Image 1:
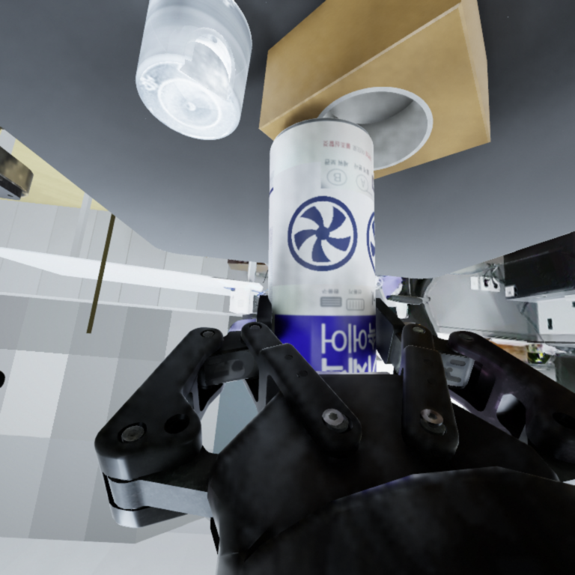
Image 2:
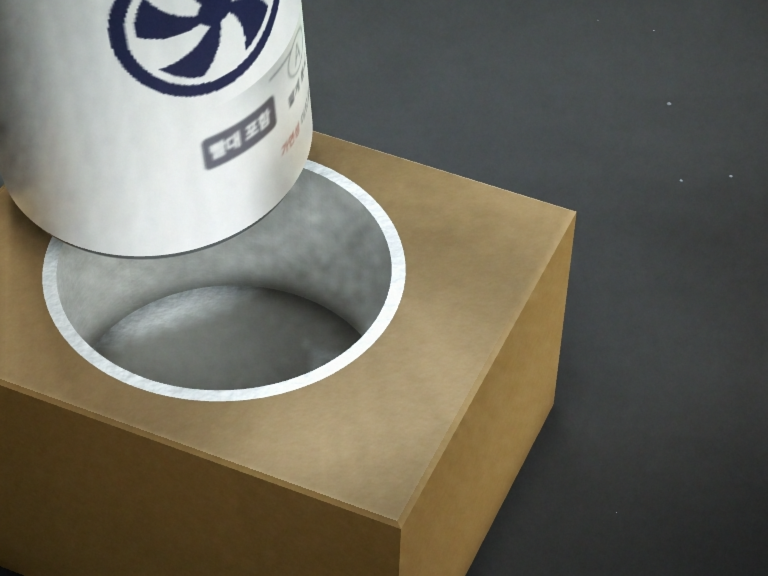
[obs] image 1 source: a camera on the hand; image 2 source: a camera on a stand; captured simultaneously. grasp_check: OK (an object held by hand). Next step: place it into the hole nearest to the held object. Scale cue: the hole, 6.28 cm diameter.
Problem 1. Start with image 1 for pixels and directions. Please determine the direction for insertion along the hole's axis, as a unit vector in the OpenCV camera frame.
[0.09, -0.98, 0.17]
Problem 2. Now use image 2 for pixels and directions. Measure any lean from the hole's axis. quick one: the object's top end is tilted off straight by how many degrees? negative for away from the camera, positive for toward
+6°
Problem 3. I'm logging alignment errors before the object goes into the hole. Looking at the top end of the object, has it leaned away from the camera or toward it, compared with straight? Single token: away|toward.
toward
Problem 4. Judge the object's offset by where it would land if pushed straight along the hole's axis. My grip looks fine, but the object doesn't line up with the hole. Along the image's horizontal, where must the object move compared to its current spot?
To the right of it.
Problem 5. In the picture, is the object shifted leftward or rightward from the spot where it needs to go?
It's shifted leftward.
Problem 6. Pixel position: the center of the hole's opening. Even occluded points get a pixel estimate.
(224, 266)
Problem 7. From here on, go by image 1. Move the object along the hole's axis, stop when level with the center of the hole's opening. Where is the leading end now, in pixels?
(321, 136)
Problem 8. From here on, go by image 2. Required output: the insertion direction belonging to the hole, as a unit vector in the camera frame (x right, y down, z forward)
[-0.02, 0.71, 0.71]
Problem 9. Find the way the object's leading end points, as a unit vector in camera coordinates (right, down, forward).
[0.04, 0.62, 0.78]
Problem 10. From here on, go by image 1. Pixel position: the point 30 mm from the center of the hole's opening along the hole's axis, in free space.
(366, 183)
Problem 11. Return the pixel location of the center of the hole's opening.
(368, 137)
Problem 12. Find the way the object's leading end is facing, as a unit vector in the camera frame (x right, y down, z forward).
[0.01, -1.00, 0.07]
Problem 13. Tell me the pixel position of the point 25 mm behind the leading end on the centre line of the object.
(320, 190)
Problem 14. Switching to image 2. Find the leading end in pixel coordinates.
(157, 144)
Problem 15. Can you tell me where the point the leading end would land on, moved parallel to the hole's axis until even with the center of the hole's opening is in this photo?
(159, 179)
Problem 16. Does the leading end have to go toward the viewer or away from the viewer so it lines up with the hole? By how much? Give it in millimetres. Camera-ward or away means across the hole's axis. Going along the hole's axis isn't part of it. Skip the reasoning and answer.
Toward, 25.3 mm
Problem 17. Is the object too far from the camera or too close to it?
Too far from the camera, by 25.3 mm.
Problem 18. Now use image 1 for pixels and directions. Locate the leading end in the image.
(320, 150)
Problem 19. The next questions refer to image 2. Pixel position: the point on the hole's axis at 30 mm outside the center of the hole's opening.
(219, 145)
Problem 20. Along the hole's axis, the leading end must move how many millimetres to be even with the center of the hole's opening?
8.9 mm
